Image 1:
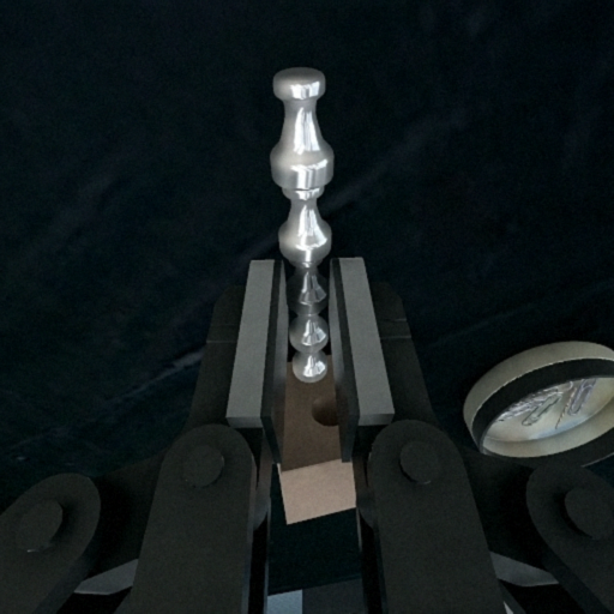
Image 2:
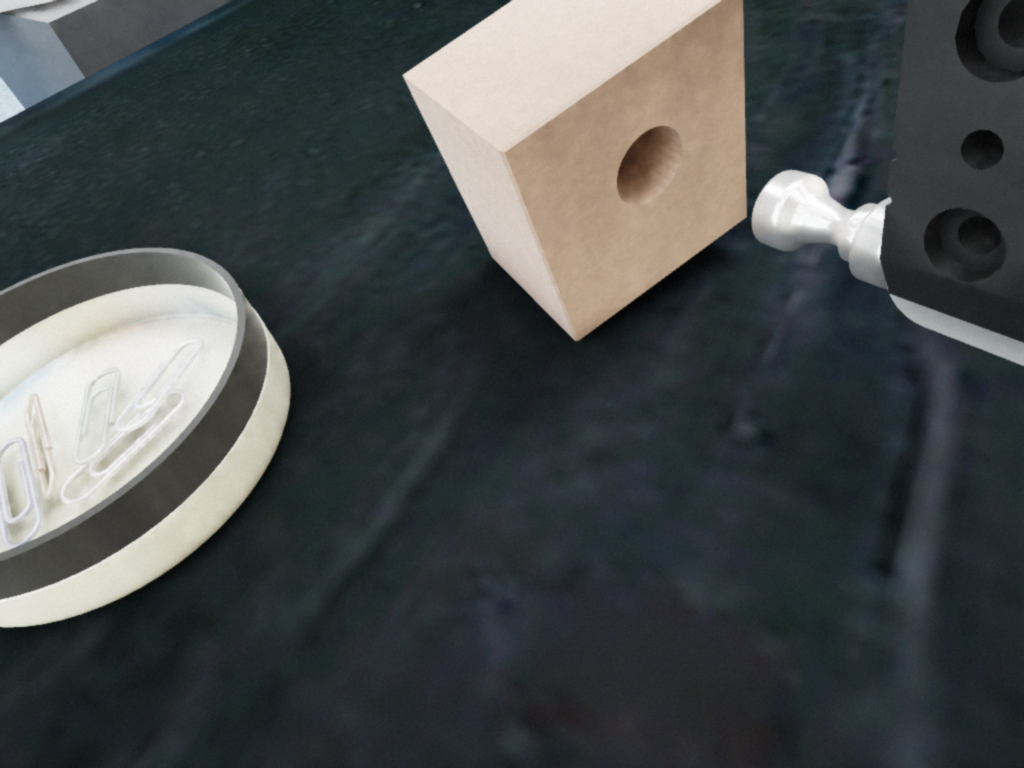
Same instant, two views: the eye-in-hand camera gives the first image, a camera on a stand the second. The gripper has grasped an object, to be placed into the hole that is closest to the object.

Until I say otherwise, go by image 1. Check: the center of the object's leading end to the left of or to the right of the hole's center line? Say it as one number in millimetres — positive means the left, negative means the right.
+6.6
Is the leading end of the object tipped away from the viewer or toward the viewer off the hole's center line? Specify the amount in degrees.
12° away
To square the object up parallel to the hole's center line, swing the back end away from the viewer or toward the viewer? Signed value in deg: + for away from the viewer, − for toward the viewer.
+12
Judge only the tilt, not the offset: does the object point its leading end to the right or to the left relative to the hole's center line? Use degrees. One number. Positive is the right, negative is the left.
0
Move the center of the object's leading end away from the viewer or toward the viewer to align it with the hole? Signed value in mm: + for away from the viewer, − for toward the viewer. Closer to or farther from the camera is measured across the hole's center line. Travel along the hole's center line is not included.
+0.3
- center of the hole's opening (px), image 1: (329, 409)
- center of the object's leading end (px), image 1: (310, 368)
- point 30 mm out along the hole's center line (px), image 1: (331, 347)
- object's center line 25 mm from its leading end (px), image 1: (308, 317)
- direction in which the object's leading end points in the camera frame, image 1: [0.03, 0.67, 0.75]
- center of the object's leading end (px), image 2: (777, 207)
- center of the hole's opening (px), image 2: (649, 167)
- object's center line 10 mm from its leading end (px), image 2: (836, 225)
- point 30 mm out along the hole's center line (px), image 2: (789, 254)
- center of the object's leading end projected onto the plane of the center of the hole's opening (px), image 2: (681, 152)
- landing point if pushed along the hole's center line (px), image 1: (311, 410)
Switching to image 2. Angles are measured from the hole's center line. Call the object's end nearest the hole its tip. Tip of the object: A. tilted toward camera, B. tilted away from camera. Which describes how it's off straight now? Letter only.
B
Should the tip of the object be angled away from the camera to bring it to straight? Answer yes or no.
no
